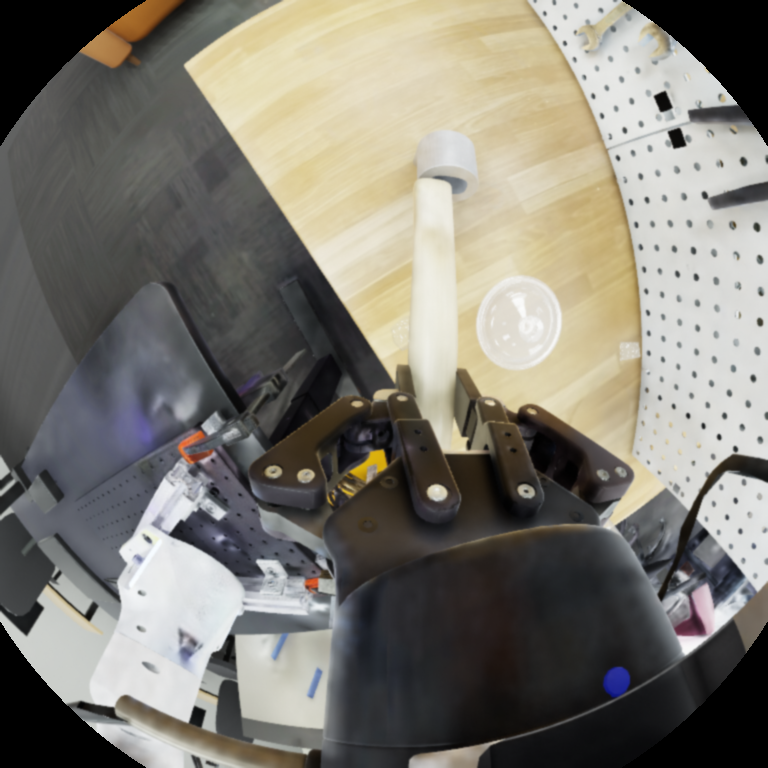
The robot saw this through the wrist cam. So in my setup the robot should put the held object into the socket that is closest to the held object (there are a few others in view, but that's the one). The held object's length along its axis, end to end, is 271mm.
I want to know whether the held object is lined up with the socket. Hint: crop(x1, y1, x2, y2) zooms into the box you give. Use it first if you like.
crop(350, 170, 510, 330)
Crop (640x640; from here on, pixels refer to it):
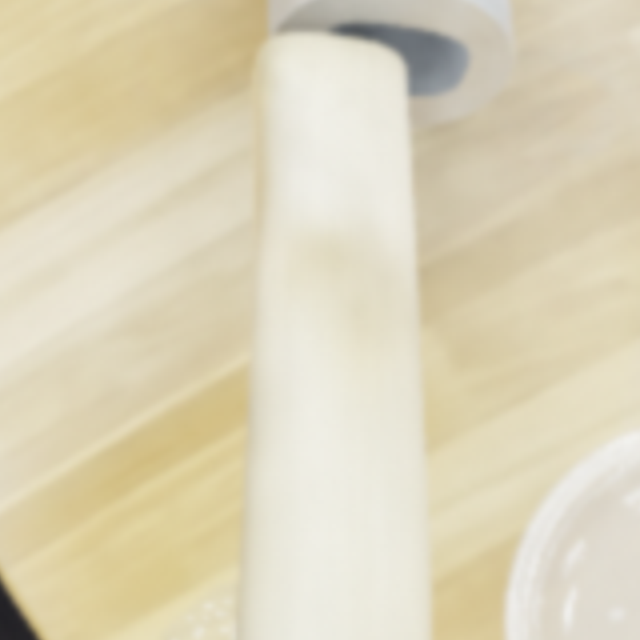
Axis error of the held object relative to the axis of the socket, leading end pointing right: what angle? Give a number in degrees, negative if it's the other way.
-1
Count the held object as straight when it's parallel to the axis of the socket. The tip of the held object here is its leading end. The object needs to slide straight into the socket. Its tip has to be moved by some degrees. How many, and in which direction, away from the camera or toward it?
5 degrees, toward the camera.
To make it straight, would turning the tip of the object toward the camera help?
Yes
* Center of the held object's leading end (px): (329, 67)
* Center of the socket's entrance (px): (391, 60)
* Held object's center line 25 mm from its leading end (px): (331, 165)
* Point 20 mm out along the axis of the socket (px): (395, 143)
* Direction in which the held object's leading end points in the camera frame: [0.06, -0.99, 0.15]
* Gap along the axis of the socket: 2.2 mm
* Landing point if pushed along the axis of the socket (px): (328, 58)
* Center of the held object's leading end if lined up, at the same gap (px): (392, 69)
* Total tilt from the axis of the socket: 5°
